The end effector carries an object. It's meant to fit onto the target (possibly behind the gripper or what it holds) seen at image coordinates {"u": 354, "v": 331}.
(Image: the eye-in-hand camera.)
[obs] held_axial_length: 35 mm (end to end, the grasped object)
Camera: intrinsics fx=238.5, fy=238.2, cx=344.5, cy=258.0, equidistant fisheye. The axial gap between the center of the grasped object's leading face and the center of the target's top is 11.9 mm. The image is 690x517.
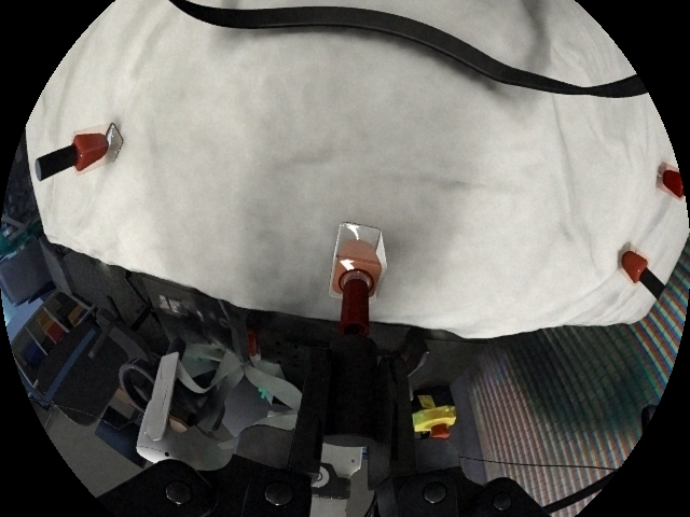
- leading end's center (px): [353, 347]
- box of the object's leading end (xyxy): [330, 333, 377, 360]
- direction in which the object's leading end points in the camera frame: [0.07, -0.54, 0.84]
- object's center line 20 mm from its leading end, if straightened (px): [351, 397]
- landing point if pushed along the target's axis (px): [354, 323]

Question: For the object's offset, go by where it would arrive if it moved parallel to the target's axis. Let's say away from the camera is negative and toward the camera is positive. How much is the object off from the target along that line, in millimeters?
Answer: +4.4 mm

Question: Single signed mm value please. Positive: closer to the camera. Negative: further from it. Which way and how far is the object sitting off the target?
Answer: 4.4
